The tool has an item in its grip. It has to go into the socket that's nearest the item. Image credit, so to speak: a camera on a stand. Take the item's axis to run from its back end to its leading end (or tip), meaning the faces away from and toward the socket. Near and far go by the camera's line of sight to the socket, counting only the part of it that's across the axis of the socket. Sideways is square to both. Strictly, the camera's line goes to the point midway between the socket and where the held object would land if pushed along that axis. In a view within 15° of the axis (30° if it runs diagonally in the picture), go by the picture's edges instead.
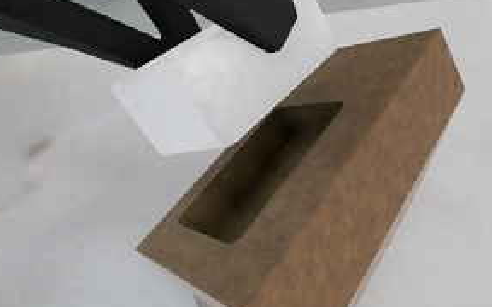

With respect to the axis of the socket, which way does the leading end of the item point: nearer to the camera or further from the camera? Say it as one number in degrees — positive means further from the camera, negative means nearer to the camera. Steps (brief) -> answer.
If it were straight, the item would be seen about 71° from end-on
It's seen about 76° from end-on
Its back end leans 76 - 71 = 5° further from the camera, so its leading end points nearer to the camera
Final answer: -5
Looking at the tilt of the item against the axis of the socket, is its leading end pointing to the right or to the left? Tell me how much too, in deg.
left, 7°
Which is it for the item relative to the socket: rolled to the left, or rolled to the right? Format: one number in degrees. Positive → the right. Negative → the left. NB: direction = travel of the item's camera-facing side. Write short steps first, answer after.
Across its leading end, its midline runs from [194, 153] to [301, 59]
Matched to the socket, that would run from [185, 154] to [310, 56]
So it's rolled about 10° to the right
Final answer: +10
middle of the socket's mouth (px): [261, 161]
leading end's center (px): [256, 99]
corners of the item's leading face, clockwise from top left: [159, 158], [268, 69], [340, 47], [236, 148]
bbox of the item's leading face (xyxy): [159, 47, 340, 158]
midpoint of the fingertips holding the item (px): [241, 55]
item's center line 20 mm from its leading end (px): [219, 37]
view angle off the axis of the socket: 63°
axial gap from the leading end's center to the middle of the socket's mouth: 17.6 mm
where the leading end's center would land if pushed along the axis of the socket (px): [288, 141]
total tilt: 9°
